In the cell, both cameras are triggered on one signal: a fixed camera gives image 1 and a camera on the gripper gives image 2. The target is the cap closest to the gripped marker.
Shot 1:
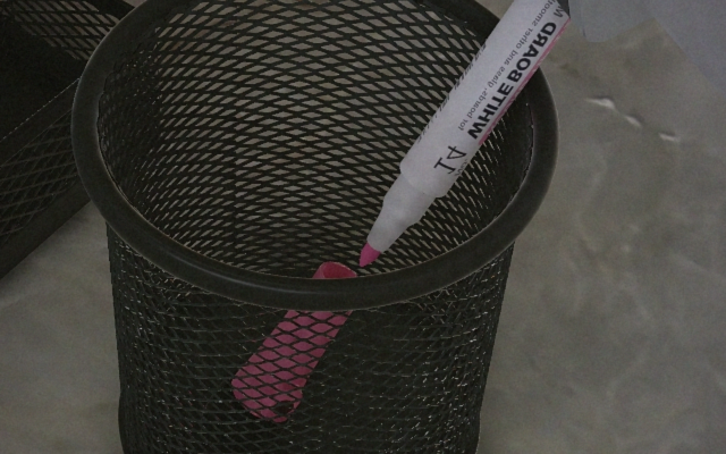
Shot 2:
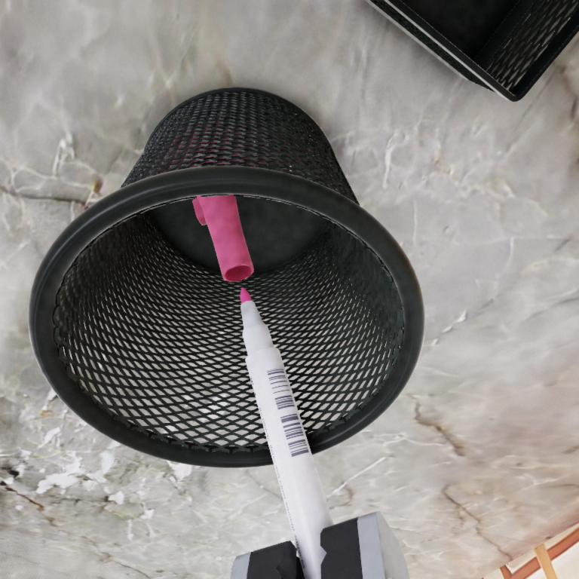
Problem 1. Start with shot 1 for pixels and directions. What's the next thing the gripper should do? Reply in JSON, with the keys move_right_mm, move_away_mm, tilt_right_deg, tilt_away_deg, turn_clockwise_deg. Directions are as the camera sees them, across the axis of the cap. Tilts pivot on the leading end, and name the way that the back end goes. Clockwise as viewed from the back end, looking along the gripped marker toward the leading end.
{"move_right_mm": -1.4, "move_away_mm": -0.7, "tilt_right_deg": 0, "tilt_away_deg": 0, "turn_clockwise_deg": 0}
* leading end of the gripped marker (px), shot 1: (361, 265)
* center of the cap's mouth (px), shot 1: (342, 279)
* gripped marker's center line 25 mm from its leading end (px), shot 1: (425, 175)
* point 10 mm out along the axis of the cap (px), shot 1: (367, 245)
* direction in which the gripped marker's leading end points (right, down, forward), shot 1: [-0.50, 0.72, 0.48]
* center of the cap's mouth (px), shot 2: (238, 273)
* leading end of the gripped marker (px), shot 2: (242, 288)
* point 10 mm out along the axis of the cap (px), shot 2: (245, 299)
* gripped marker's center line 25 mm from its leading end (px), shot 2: (262, 357)
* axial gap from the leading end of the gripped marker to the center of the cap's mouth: 5 mm
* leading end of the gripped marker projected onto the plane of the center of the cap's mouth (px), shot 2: (239, 275)
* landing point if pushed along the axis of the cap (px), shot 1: (349, 282)
